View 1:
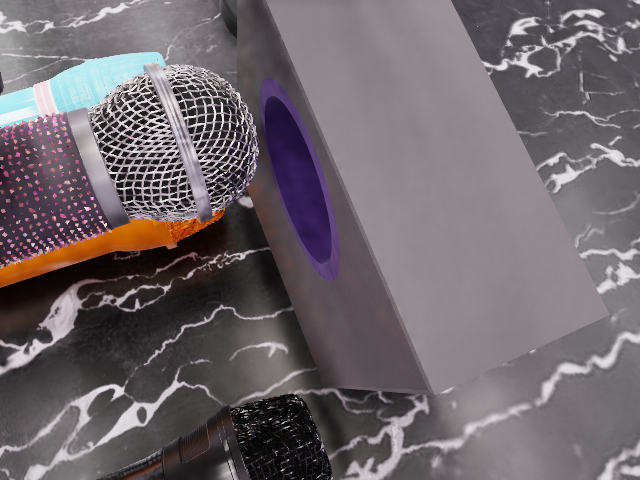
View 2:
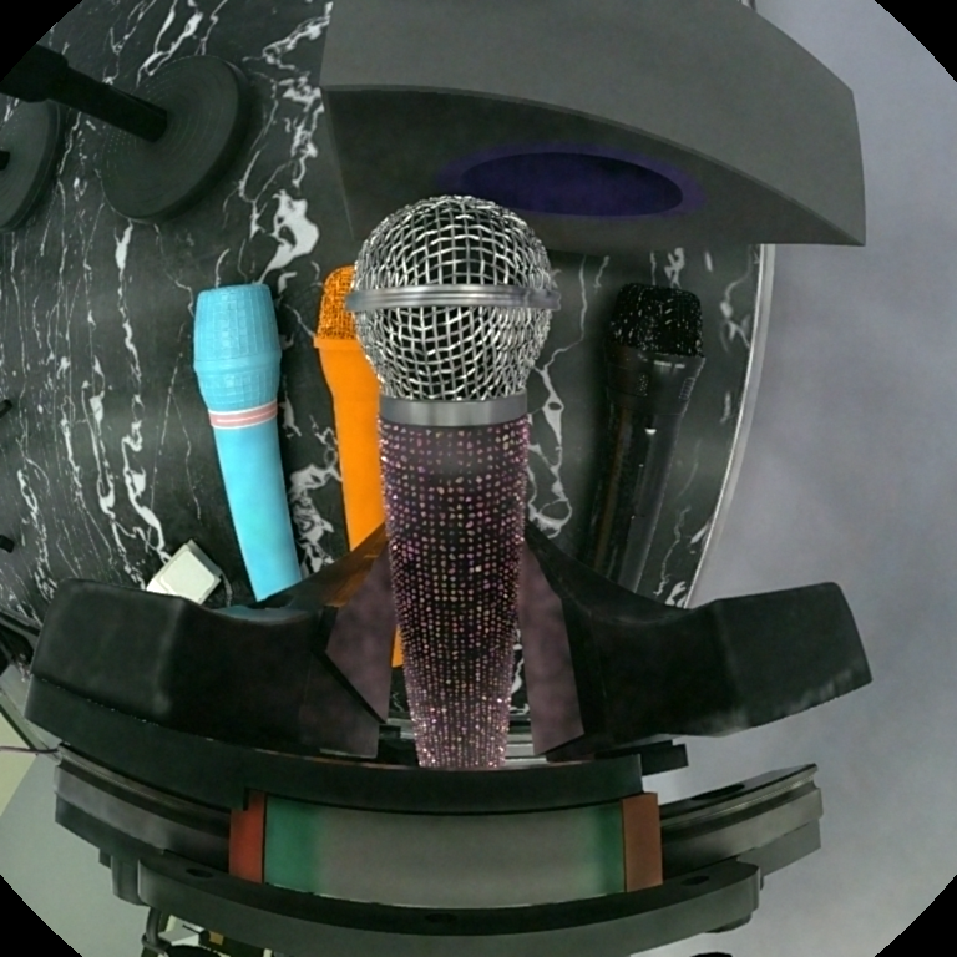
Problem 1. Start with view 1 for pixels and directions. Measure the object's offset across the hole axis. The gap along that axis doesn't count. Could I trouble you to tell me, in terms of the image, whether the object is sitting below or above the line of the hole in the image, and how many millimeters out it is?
Above, 22 mm
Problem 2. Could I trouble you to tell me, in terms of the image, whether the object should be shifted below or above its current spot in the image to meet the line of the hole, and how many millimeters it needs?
Below, 22 mm
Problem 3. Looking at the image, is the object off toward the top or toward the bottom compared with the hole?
It's off toward the top of the image.
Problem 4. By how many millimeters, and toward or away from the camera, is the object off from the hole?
18 mm away from the camera.
